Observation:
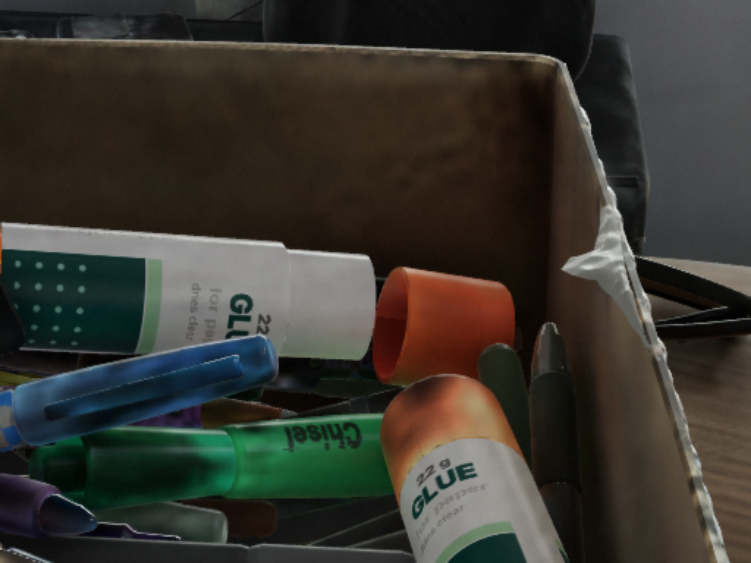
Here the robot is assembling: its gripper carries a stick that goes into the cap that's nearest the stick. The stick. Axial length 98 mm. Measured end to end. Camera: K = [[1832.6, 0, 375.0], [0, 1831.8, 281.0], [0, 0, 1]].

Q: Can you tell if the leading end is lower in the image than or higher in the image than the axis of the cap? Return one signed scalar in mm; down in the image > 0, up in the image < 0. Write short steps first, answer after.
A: Leading end at (360, 307), cap at (390, 324)
Gap along the axis ≈ 7.5 mm
Pushed straight in, it lands at (393, 311)
Its miss has a component of 13.4 px up in the image
Scale that way ≈ 4.49 px/mm
Offset = 13.4 / 4.49 = 3.0 mm
Final answer: -3.0
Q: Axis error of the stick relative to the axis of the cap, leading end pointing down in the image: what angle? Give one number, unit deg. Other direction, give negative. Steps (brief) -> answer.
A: Leading end at (360, 307)
50 mm back along its center line: (136, 293)
If it were straight, that would be at (138, 276)
The difference has a component of 17.7 px down in the image
At about 4.68 px/mm, that's 17.7 / 4.68 = 3.8 mm
Its rear end leans asin(3.8 / 50) = 4° that way, so its leading end points up in the image
Final answer: -4
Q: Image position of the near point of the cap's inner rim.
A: (406, 327)
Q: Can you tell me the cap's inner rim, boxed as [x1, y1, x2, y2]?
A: [373, 271, 407, 378]
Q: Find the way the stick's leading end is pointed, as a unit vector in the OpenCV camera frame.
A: [0.96, 0.06, 0.28]
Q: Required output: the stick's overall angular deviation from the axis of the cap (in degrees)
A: 4 degrees
